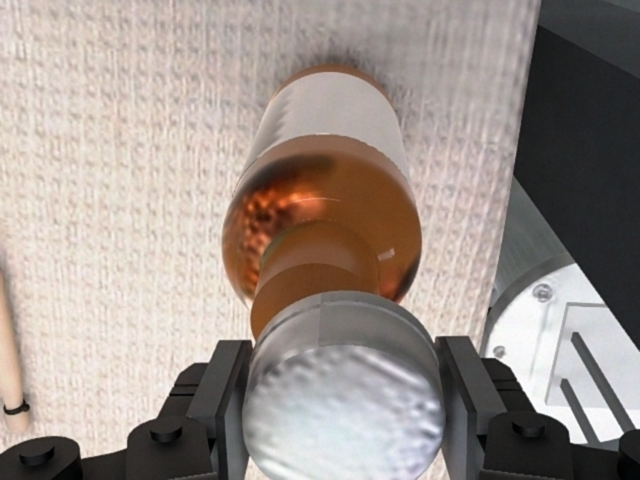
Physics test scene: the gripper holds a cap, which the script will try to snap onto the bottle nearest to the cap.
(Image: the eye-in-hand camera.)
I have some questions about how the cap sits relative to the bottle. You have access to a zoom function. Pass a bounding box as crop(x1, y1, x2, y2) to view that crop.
crop(210, 150, 540, 480)
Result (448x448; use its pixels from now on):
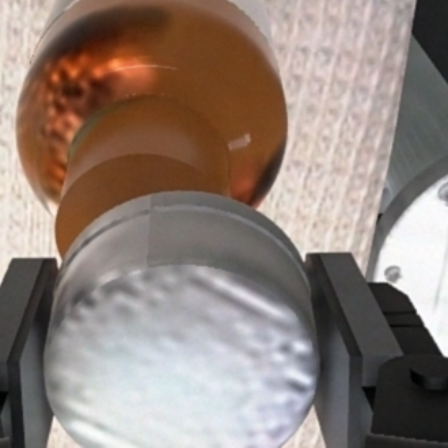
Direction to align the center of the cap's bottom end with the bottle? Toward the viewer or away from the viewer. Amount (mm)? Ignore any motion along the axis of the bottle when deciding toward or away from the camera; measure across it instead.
Away, 5.9 mm
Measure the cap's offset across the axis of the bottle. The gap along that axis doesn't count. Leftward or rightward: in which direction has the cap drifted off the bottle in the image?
Rightward
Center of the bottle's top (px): [143, 233]
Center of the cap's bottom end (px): [182, 302]
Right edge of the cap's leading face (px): [310, 301]
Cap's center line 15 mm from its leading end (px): [184, 362]
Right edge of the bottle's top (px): [233, 232]
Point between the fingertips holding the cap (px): [182, 325]
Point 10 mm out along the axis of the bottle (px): [143, 262]
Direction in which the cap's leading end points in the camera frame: [0.01, -0.41, 0.91]
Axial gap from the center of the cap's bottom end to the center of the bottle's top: 30.7 mm
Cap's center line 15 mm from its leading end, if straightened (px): [184, 363]
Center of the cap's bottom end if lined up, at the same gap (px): [141, 332]
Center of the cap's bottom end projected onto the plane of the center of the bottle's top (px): [177, 206]
